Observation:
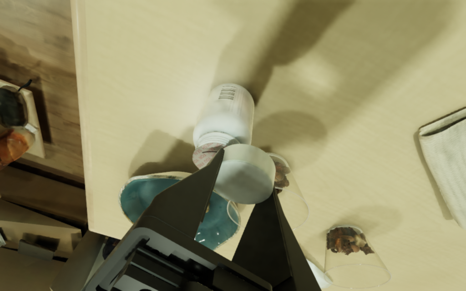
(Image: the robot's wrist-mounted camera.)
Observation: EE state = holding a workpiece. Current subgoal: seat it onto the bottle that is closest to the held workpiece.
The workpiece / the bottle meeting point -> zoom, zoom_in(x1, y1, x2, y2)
zoom_in(150, 50, 350, 250)
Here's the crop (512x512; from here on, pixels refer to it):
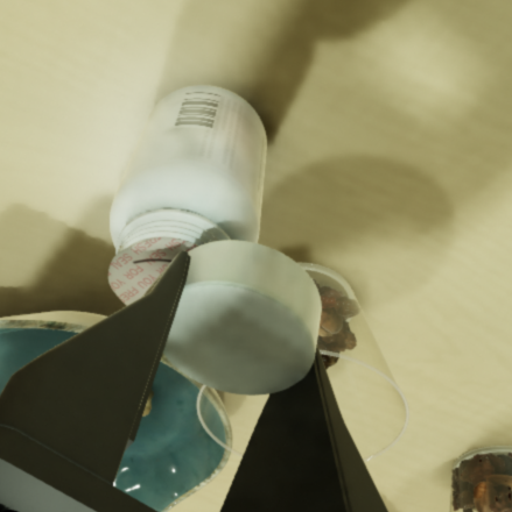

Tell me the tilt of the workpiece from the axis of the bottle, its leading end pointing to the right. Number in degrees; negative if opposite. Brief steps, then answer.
Leading end at [243, 300]
10 mm back along its center line: [236, 325]
If it were straight, that would be at [240, 326]
The difference has a component of 4.4 px to the left
At about 3.65 px/mm, that's 4.4 / 3.65 = 1.2 mm
Its back end leans asin(1.2 / 10) = 7° that way, so its leading end points to the right
So: 7

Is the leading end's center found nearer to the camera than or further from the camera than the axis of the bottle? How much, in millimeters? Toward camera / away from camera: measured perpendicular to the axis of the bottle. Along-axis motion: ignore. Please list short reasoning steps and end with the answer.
Leading end at [243, 300], bottle at [169, 286]
Gap along the axis ≈ 5.3 mm
Pushed straight on, it lands at [244, 287]
Its miss has a component of 12.8 px nearer to the camera
Scale that way ≈ 2.36 px/mm
Offset = 12.8 / 2.36 = 5.4 mm
So: 5.4 mm nearer
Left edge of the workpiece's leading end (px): [169, 280]
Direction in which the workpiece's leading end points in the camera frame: [0.24, -0.62, 0.75]
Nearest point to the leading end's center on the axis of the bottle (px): [166, 299]
